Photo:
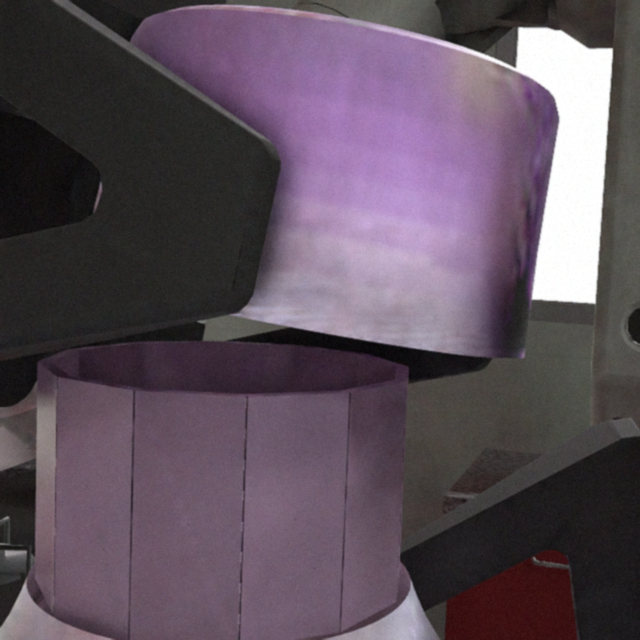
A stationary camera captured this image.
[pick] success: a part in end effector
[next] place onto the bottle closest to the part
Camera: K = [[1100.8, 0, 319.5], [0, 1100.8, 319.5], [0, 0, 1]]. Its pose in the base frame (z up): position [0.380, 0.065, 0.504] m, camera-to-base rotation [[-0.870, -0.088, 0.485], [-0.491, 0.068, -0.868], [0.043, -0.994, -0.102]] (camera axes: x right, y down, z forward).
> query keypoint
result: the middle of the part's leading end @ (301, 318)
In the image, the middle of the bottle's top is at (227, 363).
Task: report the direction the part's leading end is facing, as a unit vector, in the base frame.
[0.09, 0.12, -0.99]
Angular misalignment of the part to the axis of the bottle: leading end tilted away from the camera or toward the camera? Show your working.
If it were straight, the part would be seen about 84° from end-on
It's seen about 88° from end-on
Its top leans 88 - 84 = 4° away from the camera, so its leading end points toward the camera
Final answer: toward
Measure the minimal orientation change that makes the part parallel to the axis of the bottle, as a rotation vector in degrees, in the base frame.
[-7, 5, 0]
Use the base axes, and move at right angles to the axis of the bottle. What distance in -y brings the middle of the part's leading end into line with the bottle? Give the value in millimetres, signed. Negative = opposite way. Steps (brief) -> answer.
Move right ≈ -8.1 mm, along [-0.85, -0.53, 0.00]
Move away from the camera ≈ 5.8 mm, along [0.53, -0.85, 0.00]
y: -8.1 × -0.53 + 5.8 × -0.85 = -0.6 mm
Final answer: 0.6
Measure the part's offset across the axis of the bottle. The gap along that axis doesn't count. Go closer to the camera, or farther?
Farther.
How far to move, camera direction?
5.8 mm away from the camera.
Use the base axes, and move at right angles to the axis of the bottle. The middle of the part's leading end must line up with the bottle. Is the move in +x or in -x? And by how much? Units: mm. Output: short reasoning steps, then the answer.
Move right ≈ -8.1 mm, along [-0.85, -0.53, 0.00]
Move away from the camera ≈ 5.8 mm, along [0.53, -0.85, 0.00]
x: -8.1 × -0.85 + 5.8 × 0.53 = 10.0 mm
Final answer: +x, 10.0 mm
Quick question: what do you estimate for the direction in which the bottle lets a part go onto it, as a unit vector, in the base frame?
[0.00, 0.00, -1.00]
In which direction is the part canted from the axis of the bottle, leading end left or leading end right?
left
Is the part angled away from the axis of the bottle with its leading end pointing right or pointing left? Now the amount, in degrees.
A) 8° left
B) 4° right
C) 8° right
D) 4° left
A
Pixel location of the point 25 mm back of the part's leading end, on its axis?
(343, 93)
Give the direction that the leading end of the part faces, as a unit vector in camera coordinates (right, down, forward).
[-0.18, 0.98, 0.04]
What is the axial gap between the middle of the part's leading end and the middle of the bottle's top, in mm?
6.1 mm
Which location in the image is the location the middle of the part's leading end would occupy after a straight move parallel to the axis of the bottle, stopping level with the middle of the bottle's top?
(299, 373)
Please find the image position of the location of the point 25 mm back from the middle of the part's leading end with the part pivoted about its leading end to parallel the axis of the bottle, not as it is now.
(311, 87)
